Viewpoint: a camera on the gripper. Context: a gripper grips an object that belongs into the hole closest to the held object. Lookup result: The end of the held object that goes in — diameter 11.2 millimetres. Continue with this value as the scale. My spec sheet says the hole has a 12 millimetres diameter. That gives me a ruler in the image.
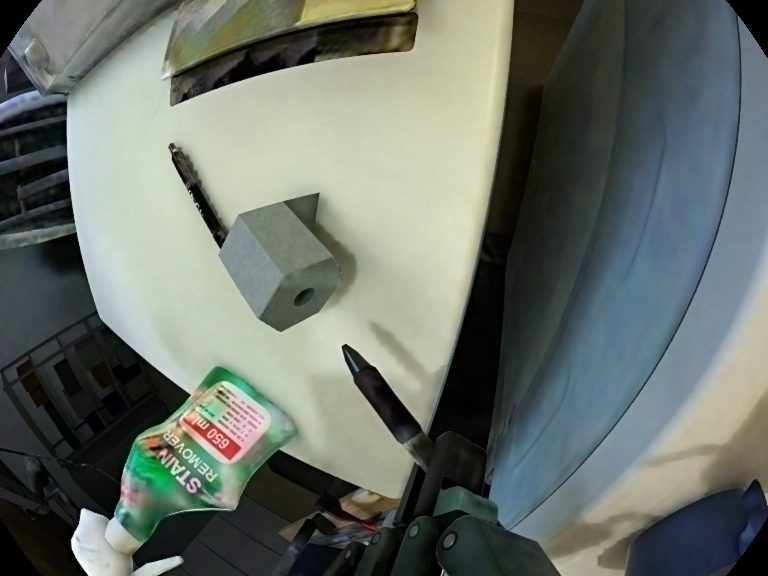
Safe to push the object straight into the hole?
No. Swing the object's rear end 5° right and 4° farther from the camera, pivoting on its leading end. Then slide it straight in.
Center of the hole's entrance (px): (304, 297)
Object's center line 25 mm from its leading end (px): (377, 392)
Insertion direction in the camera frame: [-0.66, -0.68, 0.32]
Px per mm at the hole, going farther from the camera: 1.0
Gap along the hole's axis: 30.2 mm
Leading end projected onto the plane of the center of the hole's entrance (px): (304, 297)
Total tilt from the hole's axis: 7°
